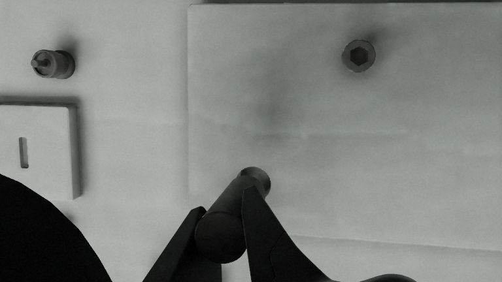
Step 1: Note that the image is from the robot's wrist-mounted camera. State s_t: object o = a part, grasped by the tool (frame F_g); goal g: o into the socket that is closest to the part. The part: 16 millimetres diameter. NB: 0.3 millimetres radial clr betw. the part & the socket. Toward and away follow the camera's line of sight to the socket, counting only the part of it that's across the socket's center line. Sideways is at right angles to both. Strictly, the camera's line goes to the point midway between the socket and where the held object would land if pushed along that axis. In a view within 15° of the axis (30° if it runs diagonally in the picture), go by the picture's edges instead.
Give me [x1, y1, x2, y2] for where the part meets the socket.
[190, 140, 320, 270]
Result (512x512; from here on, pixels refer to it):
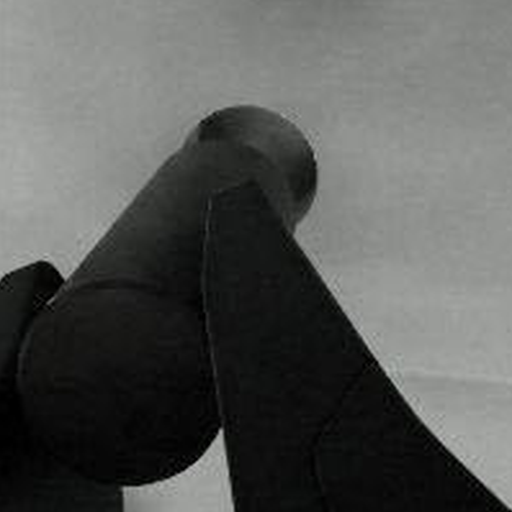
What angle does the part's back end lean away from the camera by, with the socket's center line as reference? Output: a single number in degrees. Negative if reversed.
-1
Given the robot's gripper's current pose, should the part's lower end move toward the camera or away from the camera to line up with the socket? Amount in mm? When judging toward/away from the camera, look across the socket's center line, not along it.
Away, 2.3 mm
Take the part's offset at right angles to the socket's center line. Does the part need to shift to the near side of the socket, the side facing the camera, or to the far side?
far
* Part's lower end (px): [220, 213]
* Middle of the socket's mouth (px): [247, 174]
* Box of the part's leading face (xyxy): [146, 138, 296, 286]
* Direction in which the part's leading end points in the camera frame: [0.14, -0.13, 0.98]
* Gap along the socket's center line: 23.9 mm
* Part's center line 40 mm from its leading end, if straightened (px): [140, 354]
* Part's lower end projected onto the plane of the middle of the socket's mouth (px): [253, 156]
